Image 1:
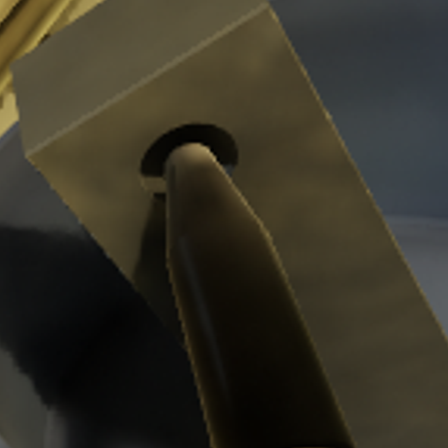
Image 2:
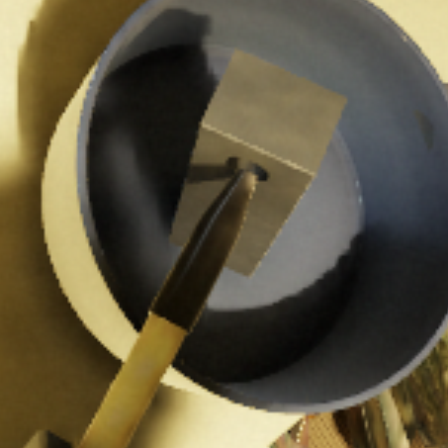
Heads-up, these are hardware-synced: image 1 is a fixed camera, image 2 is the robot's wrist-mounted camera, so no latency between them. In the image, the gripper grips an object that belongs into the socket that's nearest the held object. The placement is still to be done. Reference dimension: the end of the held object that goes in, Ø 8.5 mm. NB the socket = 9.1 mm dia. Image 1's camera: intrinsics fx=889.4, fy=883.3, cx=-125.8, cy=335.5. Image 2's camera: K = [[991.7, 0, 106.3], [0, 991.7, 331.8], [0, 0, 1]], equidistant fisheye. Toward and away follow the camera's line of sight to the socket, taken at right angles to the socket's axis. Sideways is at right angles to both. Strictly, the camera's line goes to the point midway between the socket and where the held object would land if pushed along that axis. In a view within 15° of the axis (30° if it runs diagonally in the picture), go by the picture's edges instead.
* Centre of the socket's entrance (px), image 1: [188, 164]
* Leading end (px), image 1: [187, 158]
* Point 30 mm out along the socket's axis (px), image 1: [280, 397]
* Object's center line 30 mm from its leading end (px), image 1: [275, 430]
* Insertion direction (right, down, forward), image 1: [0.03, -0.70, 0.71]
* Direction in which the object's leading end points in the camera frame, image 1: [0.00, -0.79, 0.62]
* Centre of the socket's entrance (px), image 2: [247, 169]
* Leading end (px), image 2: [248, 173]
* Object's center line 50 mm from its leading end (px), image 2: [129, 396]
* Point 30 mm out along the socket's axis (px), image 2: [188, 300]
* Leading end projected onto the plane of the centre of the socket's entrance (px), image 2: [251, 166]
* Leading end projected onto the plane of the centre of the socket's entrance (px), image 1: [183, 149]
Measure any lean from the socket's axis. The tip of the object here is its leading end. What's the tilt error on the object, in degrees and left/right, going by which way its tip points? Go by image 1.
2° right
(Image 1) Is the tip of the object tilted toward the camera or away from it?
toward
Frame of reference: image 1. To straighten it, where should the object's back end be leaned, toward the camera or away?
It should be leaned toward the camera.
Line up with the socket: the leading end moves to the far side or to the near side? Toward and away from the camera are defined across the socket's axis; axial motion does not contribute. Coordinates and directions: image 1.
Far side
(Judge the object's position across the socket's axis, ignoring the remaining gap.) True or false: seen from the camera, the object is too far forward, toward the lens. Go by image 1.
True
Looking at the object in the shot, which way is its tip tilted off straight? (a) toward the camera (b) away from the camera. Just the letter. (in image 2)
a
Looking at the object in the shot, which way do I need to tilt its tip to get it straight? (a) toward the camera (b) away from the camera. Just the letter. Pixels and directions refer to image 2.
b
